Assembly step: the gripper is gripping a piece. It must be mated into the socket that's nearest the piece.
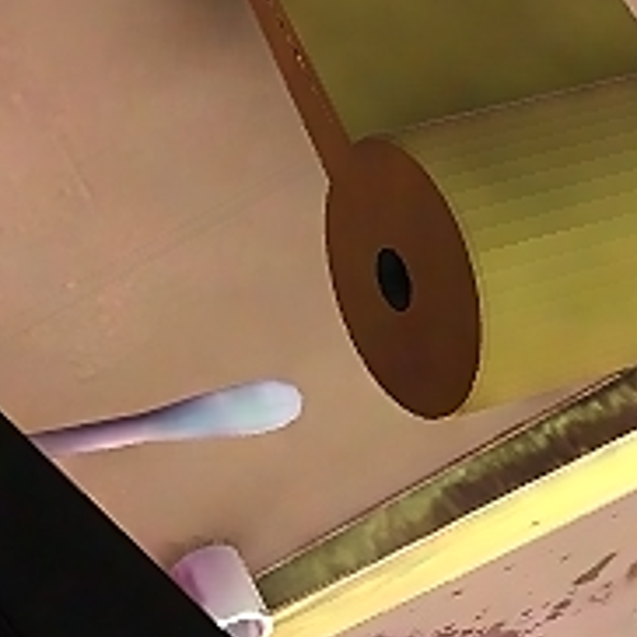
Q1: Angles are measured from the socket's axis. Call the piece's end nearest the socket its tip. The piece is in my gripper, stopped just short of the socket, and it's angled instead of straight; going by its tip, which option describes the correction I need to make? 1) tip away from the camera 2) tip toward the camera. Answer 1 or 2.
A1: 1
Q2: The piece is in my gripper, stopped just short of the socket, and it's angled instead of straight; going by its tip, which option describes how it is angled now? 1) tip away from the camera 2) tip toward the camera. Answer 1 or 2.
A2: 2
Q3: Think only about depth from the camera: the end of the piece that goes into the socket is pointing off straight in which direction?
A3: Toward the camera
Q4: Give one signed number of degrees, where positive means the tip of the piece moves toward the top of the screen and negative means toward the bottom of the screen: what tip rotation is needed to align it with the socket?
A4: 5
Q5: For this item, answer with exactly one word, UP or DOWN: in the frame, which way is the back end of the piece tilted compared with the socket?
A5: UP
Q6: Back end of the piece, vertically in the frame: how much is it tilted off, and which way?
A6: 5°, up
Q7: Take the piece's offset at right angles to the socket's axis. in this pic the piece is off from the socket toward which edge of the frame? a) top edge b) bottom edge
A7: b
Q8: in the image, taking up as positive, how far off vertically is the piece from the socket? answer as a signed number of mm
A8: -7.8 mm
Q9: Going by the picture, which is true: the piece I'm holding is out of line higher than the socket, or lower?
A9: lower
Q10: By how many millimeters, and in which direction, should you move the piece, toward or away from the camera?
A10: 8.9 mm away from the camera
